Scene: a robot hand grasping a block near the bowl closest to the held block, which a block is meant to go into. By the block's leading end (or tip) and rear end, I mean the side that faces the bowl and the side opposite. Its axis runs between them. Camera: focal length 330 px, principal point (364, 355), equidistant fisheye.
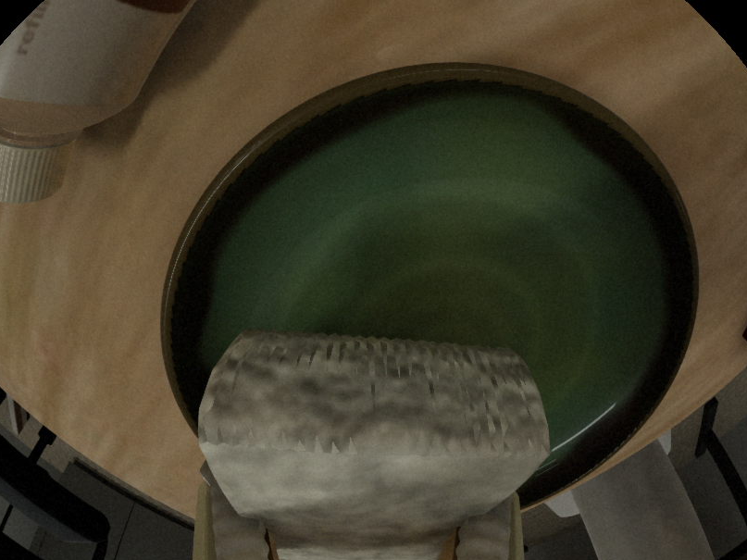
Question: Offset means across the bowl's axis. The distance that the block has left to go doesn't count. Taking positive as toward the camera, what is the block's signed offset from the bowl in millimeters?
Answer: -4.7 mm

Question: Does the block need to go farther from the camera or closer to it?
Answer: Closer to the camera, by 4.7 mm.

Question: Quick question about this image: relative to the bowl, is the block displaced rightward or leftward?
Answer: It's displaced leftward.

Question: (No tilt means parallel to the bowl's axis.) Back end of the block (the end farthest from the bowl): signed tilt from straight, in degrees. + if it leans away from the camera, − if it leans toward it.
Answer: 4°
